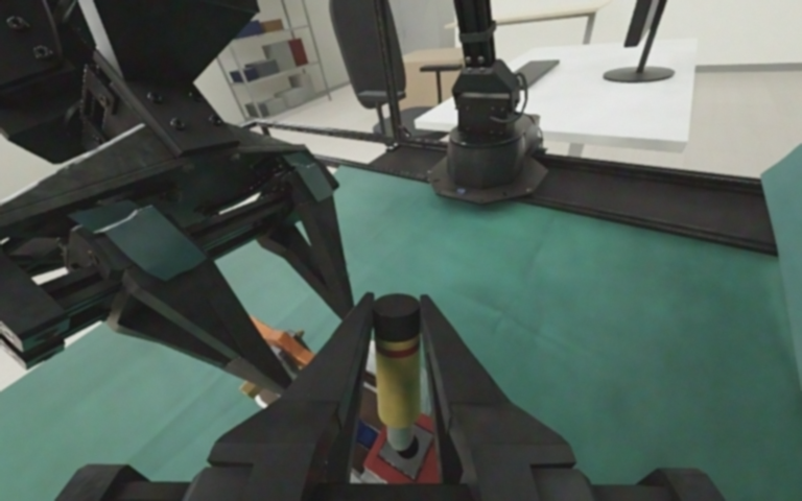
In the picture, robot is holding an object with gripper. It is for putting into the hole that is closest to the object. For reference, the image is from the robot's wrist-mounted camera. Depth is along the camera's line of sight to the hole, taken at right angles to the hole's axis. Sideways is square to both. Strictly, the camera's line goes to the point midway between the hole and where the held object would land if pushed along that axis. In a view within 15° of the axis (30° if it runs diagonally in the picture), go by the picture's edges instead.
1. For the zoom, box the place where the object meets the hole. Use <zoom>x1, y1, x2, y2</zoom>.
<zoom>320, 341, 480, 501</zoom>
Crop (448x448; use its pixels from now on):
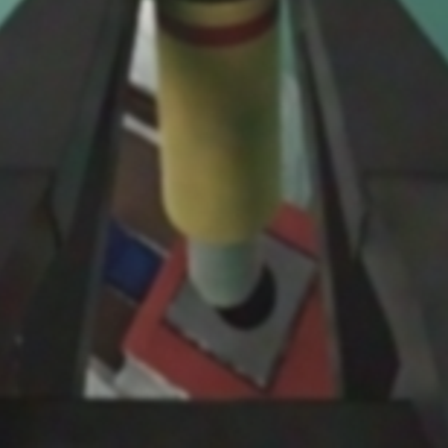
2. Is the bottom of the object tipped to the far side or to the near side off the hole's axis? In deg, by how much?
Near side, 18 degrees
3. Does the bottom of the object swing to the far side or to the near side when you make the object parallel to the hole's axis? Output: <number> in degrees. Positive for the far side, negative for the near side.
+18
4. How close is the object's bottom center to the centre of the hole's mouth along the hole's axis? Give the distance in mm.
32.8 mm
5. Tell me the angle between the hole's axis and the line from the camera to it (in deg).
17 degrees
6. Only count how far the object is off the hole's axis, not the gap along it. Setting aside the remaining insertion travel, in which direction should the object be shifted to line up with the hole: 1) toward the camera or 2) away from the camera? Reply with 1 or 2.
2
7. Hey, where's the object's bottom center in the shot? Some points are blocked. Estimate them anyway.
[225, 278]
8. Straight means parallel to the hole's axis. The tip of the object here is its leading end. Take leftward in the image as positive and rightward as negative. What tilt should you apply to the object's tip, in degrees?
-15°
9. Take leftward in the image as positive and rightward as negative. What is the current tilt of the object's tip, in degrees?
15°
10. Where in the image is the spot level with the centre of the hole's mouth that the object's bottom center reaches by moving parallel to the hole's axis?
[247, 328]
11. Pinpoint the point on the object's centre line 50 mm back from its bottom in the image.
[218, 63]
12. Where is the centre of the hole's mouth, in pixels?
[244, 291]
